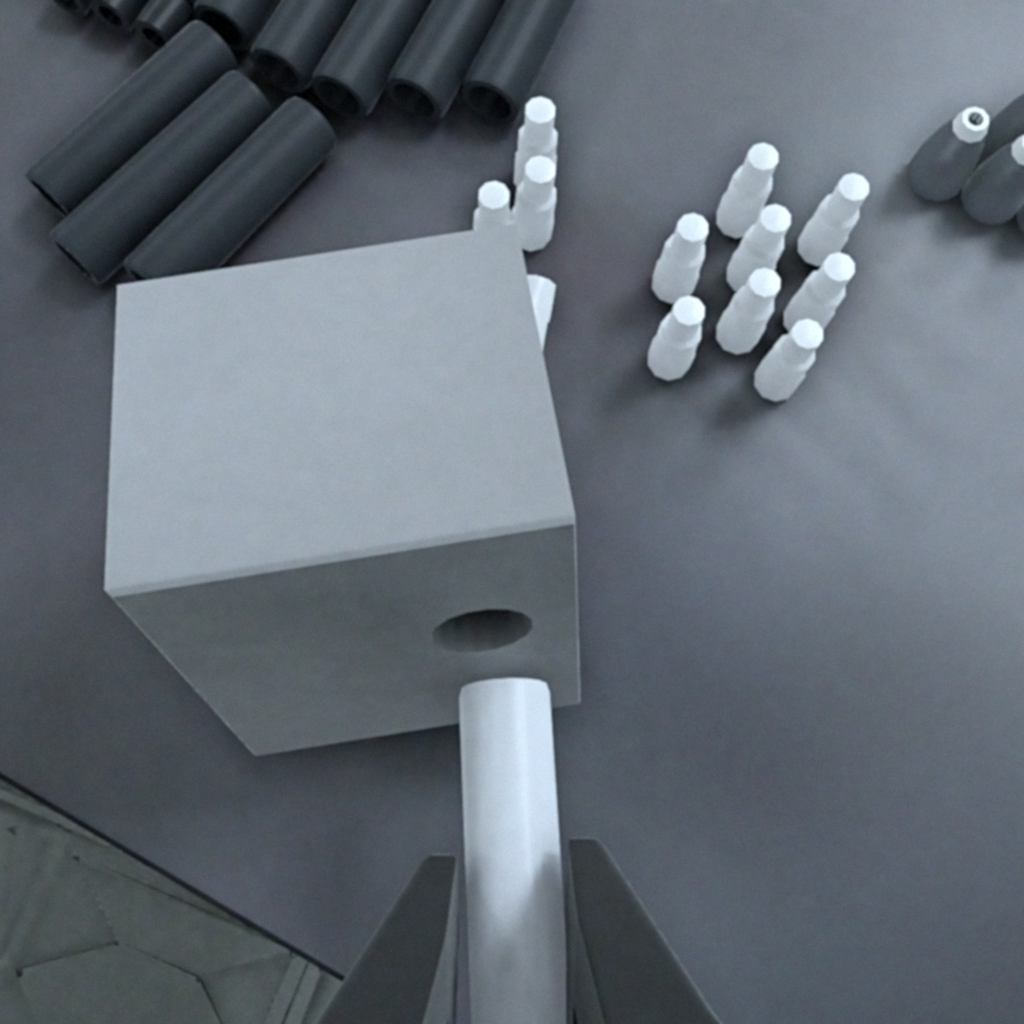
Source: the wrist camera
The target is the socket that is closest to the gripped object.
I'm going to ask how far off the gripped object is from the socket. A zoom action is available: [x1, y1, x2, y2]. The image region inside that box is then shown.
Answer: [270, 454, 840, 1024]
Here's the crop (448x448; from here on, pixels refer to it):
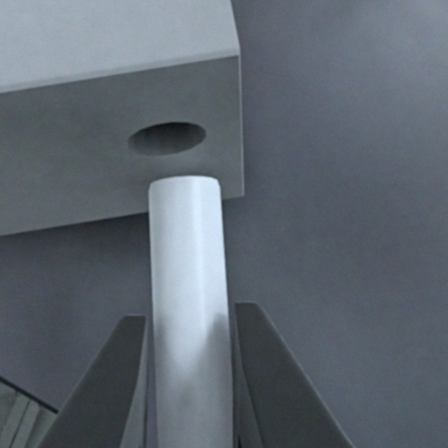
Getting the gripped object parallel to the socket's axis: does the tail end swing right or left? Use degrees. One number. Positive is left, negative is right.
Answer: -5.6
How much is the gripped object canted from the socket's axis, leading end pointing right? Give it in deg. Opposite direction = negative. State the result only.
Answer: 5.6
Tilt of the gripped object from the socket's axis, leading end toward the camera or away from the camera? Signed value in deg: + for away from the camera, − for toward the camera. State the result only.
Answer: -9.4
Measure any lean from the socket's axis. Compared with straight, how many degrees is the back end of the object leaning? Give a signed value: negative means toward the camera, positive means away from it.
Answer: +9.4°
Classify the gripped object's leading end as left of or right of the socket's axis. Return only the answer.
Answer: right
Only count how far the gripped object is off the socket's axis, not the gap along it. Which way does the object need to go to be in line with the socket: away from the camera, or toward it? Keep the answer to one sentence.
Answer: It needs to go toward the camera.
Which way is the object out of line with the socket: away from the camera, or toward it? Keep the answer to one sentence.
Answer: It is out of line away from the camera.
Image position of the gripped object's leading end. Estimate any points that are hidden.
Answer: [184, 183]
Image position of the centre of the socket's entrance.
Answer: [166, 139]
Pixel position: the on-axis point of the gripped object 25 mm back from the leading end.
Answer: [194, 383]
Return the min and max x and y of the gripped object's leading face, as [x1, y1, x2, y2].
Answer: [148, 175, 219, 190]
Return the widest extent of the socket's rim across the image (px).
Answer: 80 px
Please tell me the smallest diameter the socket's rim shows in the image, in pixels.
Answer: 32 px
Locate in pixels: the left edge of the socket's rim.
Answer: [126, 145]
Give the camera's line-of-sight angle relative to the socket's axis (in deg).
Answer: 66.5 degrees
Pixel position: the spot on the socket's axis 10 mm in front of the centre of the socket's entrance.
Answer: [177, 215]
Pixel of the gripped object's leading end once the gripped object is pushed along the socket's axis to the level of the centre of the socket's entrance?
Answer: [181, 165]
